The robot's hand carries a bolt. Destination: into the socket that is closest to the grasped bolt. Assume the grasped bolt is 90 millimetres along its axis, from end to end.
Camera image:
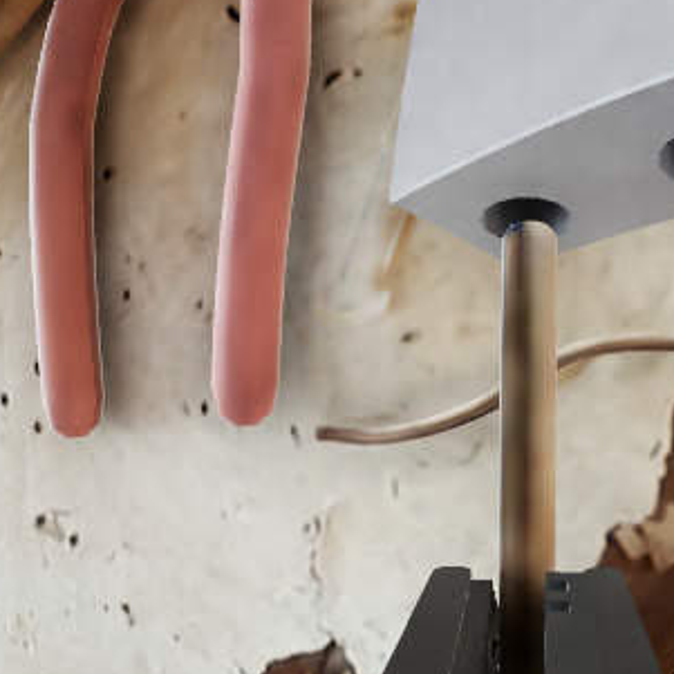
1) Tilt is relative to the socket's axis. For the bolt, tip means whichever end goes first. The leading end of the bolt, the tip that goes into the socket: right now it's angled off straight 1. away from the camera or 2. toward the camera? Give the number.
2

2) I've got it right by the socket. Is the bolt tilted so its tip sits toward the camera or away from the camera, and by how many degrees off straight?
Tip toward the camera, 5°

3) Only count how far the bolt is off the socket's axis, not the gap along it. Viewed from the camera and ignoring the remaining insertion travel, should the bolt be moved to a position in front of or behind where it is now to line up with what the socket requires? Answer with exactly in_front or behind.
behind

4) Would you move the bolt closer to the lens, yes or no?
No

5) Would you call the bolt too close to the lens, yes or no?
Yes
